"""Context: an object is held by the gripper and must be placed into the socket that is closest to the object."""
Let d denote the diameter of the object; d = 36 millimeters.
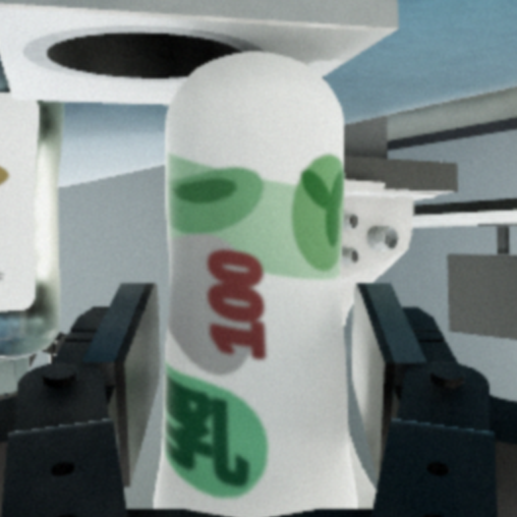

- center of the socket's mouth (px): (147, 58)
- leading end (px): (254, 70)
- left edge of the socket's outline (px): (48, 57)
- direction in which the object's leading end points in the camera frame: [-0.01, -0.96, 0.29]
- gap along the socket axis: 0.28 cm
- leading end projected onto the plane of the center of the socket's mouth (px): (254, 57)

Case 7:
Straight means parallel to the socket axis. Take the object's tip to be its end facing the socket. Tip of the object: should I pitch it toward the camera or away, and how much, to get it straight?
Toward, 13°

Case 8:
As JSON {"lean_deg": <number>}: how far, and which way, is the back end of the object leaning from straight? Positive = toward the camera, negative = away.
{"lean_deg": 13}

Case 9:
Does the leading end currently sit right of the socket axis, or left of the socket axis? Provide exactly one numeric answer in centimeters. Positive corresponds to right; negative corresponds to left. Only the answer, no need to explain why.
2.23

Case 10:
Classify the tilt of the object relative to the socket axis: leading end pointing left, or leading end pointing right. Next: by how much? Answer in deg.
1° right
